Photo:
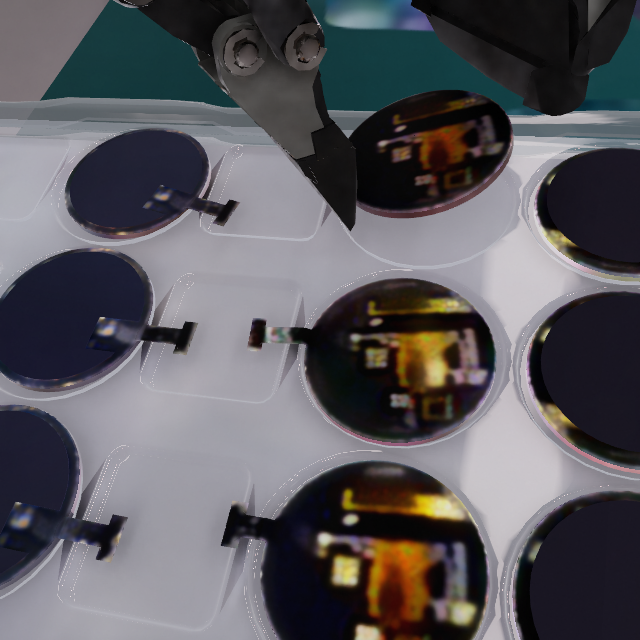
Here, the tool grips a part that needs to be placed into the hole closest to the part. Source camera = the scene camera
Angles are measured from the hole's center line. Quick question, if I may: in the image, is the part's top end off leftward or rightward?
It is off 12° leftward.
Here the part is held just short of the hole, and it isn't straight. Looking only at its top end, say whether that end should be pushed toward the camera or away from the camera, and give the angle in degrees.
Toward the camera, 2°
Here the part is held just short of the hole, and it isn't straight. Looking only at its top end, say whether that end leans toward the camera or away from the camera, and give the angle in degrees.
Away from the camera, 2°
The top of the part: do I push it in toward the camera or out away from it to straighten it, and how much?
In toward the camera, 2 degrees
